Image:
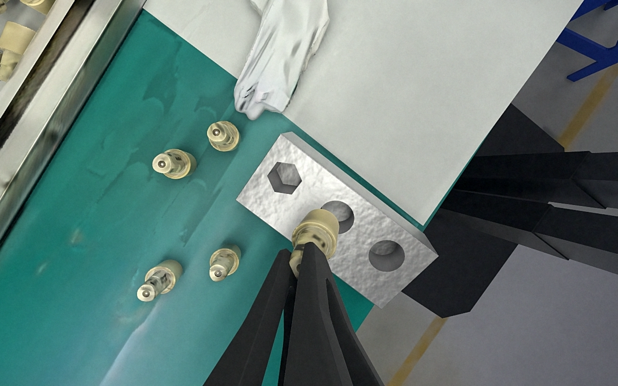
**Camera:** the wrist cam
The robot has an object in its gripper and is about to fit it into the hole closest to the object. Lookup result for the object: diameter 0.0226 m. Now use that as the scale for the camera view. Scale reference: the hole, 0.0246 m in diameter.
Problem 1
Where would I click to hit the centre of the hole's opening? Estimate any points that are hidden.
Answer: (336, 217)

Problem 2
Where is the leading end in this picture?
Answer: (321, 224)

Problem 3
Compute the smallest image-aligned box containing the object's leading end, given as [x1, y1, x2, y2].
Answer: [304, 208, 339, 240]

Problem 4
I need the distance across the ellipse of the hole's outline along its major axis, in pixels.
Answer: 36

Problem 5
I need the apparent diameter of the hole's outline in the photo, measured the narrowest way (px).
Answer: 33

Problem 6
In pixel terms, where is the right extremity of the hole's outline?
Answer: (354, 221)

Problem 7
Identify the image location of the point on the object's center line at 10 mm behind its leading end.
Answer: (317, 233)

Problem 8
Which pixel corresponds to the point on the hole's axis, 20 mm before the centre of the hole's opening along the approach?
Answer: (334, 229)

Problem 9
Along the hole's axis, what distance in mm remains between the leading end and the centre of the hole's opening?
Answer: 32.9 mm

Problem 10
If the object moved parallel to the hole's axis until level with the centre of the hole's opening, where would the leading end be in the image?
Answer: (326, 206)

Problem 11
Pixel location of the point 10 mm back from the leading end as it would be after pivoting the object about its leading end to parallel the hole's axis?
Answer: (319, 232)

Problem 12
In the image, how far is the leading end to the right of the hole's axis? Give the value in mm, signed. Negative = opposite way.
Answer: -7.8

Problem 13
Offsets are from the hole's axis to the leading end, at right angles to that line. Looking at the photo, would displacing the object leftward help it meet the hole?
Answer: No

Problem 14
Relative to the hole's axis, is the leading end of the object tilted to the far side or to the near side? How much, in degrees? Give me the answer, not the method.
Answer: 6° to the near side

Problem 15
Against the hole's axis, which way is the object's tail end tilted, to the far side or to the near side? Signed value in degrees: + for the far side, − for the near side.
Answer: 6

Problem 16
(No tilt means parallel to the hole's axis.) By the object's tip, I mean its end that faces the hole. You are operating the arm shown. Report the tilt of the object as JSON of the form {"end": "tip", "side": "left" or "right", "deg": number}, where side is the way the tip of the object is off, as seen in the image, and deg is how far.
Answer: {"end": "tip", "side": "right", "deg": 5}

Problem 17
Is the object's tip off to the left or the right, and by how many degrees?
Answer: The right, 5°

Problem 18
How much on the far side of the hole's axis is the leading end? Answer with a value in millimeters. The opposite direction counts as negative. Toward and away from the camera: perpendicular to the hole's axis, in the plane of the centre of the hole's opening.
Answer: -6.5

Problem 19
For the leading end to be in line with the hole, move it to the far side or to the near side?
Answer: far side
